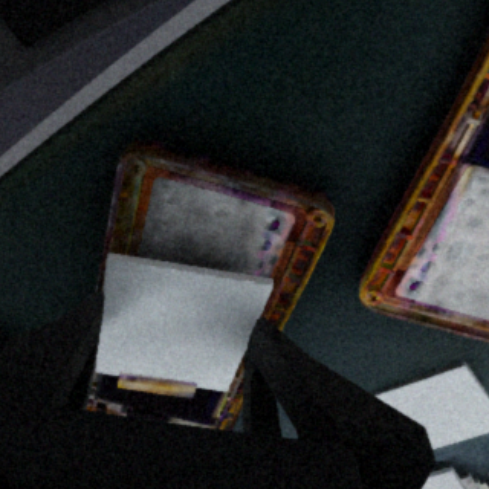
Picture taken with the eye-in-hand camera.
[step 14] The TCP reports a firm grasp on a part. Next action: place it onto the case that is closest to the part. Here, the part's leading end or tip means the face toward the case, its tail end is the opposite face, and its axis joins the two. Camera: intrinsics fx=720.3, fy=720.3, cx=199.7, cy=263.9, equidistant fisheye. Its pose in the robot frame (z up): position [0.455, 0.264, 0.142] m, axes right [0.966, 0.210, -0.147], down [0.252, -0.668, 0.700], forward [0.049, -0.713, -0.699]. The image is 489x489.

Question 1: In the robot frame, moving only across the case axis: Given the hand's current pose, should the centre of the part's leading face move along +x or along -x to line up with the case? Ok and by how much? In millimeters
2 mm +x
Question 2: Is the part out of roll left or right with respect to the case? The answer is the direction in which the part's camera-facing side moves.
left
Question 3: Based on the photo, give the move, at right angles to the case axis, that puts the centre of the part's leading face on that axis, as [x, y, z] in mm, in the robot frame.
[2.4, -11.3, 0.0]
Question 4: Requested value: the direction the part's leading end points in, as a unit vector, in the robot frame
[-0.10, 0.11, -0.99]
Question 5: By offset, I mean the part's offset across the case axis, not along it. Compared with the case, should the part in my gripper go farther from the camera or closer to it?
It should go farther from the camera.
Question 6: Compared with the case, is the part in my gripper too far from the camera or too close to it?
It's too close to the camera.
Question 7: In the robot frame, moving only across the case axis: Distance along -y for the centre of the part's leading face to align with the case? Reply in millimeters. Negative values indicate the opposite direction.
11
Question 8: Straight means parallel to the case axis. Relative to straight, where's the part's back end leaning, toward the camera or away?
It's leaning away from the camera.
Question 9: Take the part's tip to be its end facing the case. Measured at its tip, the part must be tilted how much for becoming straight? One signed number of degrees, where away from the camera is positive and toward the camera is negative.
+6°
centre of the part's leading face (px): (175, 327)
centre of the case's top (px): (180, 333)
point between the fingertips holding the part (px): (177, 324)
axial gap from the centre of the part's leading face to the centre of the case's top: 7 mm
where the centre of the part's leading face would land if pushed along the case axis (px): (179, 307)
